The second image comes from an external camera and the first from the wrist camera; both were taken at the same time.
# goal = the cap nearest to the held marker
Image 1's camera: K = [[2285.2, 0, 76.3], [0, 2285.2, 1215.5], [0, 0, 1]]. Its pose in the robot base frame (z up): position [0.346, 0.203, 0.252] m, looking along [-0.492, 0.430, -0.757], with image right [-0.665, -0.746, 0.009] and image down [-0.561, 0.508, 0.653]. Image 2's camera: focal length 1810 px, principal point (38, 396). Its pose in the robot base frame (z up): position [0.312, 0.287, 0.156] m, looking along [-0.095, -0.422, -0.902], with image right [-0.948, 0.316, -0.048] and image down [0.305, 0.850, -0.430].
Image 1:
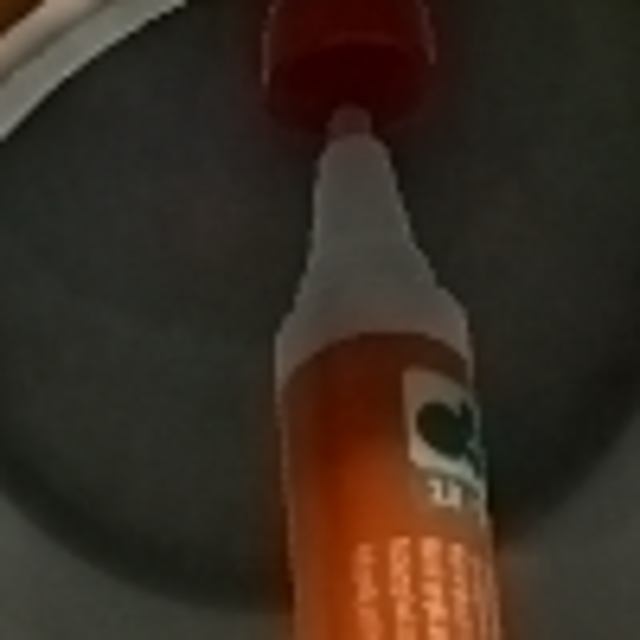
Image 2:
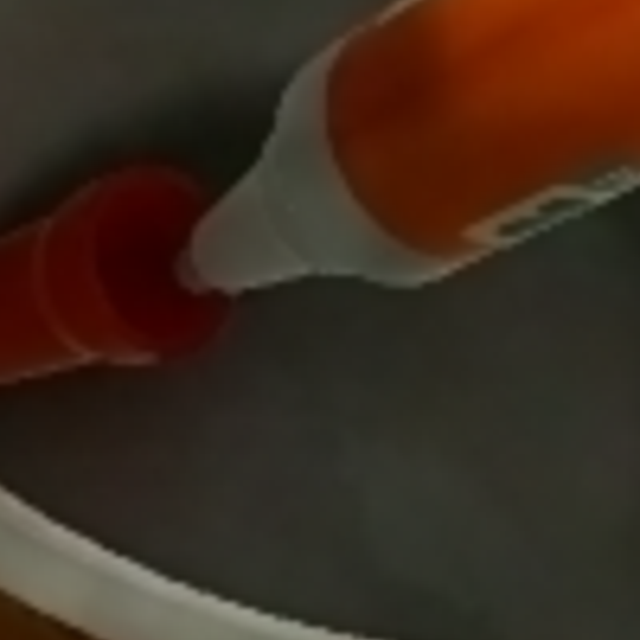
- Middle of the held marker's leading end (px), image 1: (348, 115)
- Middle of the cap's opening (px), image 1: (349, 89)
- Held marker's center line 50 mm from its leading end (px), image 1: (394, 593)
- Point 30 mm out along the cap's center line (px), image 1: (367, 404)
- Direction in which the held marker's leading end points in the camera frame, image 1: [-0.04, -0.95, 0.32]
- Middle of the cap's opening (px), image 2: (160, 259)
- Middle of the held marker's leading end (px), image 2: (190, 272)
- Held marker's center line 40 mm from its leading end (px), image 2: (535, 77)
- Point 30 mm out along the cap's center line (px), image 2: (451, 169)
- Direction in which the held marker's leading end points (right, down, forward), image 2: [-0.43, 0.23, 0.87]
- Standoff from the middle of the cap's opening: 1 mm
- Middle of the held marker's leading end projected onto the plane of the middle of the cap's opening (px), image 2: (182, 275)
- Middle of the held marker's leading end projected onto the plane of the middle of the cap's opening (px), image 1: (348, 105)
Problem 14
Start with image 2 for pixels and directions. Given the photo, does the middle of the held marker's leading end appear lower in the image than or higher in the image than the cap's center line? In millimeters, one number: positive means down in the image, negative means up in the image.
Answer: 2
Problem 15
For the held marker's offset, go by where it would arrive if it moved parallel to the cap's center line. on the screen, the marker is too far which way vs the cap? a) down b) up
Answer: a
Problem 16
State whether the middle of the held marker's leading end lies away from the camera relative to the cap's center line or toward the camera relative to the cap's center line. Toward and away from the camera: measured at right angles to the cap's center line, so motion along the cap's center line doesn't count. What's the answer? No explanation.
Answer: Away
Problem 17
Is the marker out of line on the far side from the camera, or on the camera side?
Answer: On the far side from the camera, 2 mm.
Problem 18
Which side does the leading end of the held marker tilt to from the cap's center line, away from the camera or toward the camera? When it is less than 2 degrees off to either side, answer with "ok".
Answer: Away
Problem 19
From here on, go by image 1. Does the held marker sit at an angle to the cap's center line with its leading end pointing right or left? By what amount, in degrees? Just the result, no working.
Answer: Left, 2 degrees
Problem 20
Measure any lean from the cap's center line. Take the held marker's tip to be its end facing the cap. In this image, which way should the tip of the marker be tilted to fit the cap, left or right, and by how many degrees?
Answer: Right, 2 degrees
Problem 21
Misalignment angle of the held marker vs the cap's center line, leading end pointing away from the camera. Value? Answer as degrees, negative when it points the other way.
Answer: 10
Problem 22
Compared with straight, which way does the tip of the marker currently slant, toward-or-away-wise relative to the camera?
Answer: Away from the camera
